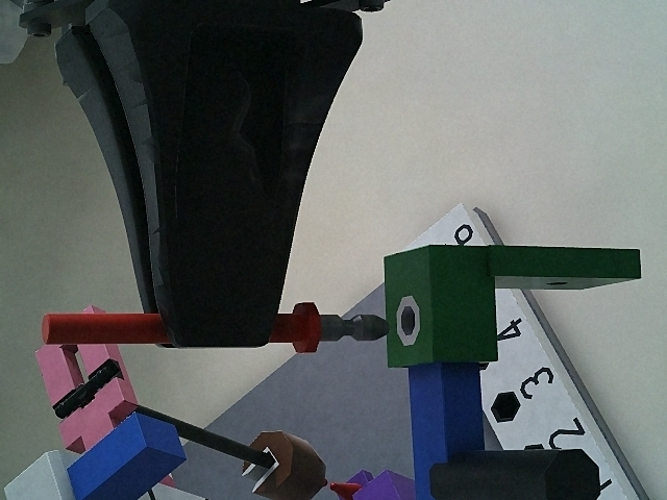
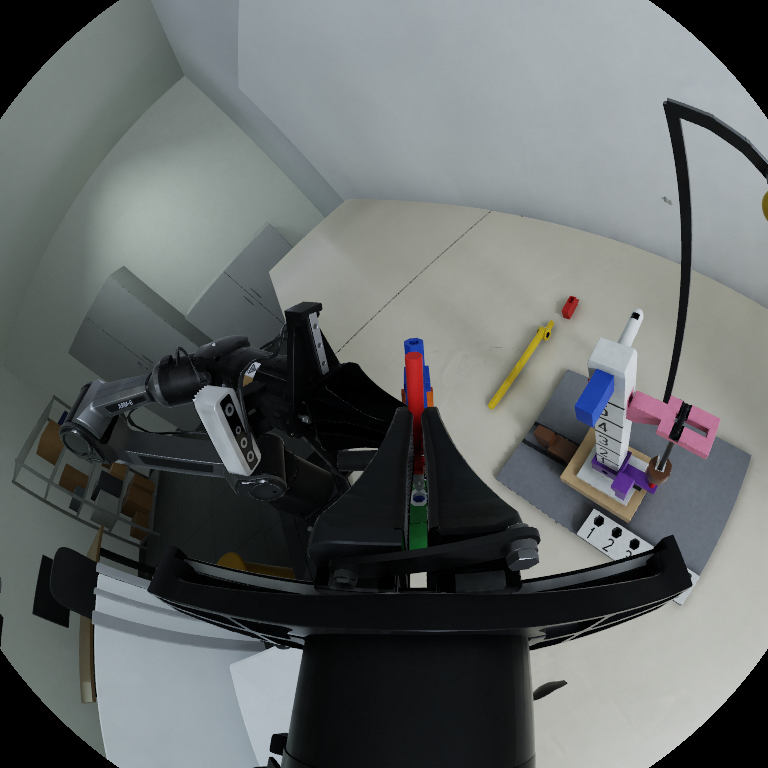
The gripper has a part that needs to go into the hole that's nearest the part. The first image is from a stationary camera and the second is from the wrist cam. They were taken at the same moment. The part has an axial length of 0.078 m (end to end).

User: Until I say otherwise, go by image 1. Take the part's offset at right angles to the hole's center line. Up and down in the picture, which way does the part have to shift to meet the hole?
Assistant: Up
